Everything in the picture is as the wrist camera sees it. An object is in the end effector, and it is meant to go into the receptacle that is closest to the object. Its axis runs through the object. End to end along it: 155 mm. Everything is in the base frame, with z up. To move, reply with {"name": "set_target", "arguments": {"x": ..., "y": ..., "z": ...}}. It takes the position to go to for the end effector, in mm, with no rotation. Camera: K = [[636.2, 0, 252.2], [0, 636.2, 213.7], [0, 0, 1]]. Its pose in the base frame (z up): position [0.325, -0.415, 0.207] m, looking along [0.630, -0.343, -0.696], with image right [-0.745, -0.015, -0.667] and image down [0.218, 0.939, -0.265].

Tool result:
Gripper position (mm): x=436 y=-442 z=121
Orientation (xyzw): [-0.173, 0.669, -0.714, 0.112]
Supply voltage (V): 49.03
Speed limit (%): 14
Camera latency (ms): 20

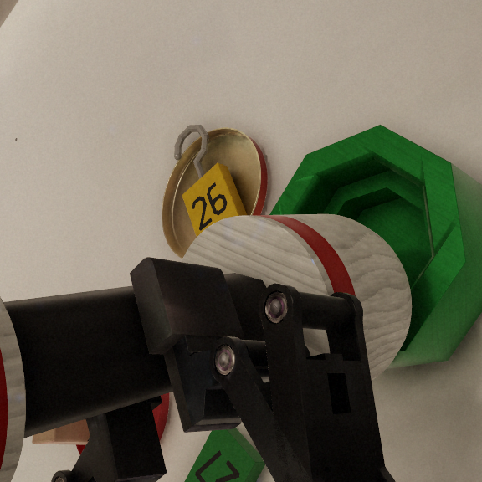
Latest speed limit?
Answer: 14%
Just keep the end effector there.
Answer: {"name": "set_target", "arguments": {"x": 436, "y": -442, "z": 121}}
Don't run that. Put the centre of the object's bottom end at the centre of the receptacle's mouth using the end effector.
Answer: {"name": "set_target", "arguments": {"x": 437, "y": -463, "z": 112}}
